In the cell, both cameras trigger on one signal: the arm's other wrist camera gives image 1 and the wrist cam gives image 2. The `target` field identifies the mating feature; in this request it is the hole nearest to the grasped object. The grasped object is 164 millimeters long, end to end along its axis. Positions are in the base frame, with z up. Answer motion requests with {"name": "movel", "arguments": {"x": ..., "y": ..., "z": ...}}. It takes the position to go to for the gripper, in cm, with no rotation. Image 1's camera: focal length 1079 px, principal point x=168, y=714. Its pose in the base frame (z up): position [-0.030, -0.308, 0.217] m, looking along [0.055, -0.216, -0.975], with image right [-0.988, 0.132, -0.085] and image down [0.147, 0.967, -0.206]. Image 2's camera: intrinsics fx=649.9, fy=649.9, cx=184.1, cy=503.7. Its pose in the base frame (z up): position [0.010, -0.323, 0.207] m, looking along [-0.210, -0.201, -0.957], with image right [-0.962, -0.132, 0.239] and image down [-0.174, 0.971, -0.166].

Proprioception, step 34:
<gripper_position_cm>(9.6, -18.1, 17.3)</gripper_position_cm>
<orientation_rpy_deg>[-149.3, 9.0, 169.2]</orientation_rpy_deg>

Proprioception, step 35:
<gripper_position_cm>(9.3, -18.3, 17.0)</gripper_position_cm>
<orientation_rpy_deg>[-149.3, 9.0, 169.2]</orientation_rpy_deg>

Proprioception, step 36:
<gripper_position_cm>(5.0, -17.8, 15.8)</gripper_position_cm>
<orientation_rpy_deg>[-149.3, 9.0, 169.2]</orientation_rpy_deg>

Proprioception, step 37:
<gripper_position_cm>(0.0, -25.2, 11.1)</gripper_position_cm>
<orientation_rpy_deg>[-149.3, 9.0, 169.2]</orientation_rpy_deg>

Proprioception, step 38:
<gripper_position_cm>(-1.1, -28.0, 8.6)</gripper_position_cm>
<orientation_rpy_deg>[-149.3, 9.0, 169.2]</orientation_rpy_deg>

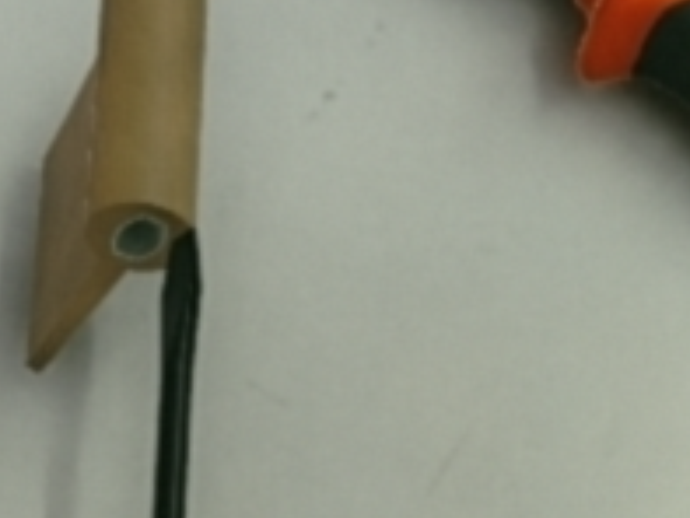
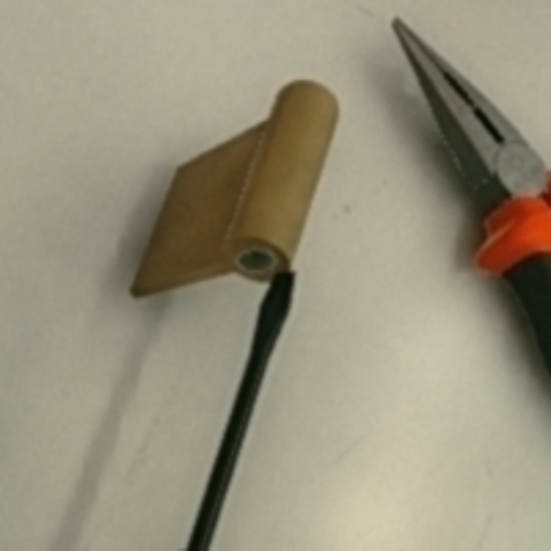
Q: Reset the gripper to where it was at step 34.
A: {"name": "movel", "arguments": {"x": 9.6, "y": -18.1, "z": 17.3}}

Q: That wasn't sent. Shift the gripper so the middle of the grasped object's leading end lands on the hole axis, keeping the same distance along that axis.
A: {"name": "movel", "arguments": {"x": -0.4, "y": -28.1, "z": 8.3}}
